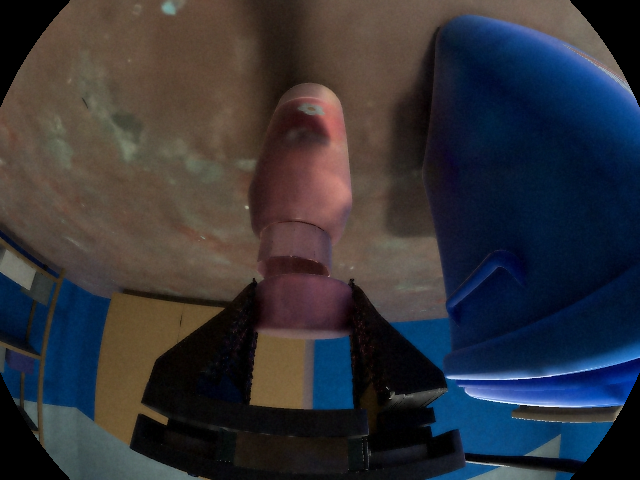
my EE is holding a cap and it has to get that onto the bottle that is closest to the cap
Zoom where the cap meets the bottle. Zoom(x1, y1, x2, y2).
zoom(190, 190, 390, 390)
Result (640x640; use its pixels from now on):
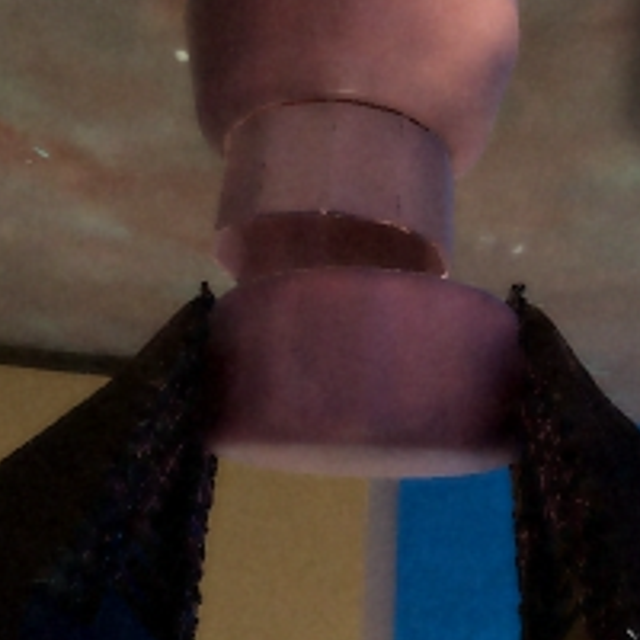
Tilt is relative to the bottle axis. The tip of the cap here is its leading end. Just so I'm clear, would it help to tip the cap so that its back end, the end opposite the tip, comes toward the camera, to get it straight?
Yes
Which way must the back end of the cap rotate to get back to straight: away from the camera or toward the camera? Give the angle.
Toward the camera, 1.7°
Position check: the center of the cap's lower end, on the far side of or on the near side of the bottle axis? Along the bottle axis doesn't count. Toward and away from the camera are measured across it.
near side
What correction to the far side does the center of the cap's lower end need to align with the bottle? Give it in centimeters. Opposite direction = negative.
1.07
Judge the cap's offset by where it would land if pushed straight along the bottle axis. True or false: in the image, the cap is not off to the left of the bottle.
True
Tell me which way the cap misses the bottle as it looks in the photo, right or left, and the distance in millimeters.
Right, 7.3 millimeters
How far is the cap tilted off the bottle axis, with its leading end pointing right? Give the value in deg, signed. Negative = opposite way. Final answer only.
-0.7
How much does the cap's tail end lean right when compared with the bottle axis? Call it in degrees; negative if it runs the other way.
0.7
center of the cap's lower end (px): (365, 317)
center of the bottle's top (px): (329, 265)
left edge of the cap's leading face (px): (216, 307)
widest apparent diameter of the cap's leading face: 301 px
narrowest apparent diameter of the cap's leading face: 92 px
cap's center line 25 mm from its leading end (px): (360, 459)
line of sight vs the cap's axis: 72.7°
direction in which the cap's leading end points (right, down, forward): [0.01, -0.87, 0.49]
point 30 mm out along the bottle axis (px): (318, 417)
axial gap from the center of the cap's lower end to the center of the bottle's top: 1.38 cm
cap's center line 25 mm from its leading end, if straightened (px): (358, 459)
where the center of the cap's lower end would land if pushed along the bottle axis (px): (369, 245)
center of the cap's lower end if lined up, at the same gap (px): (324, 332)
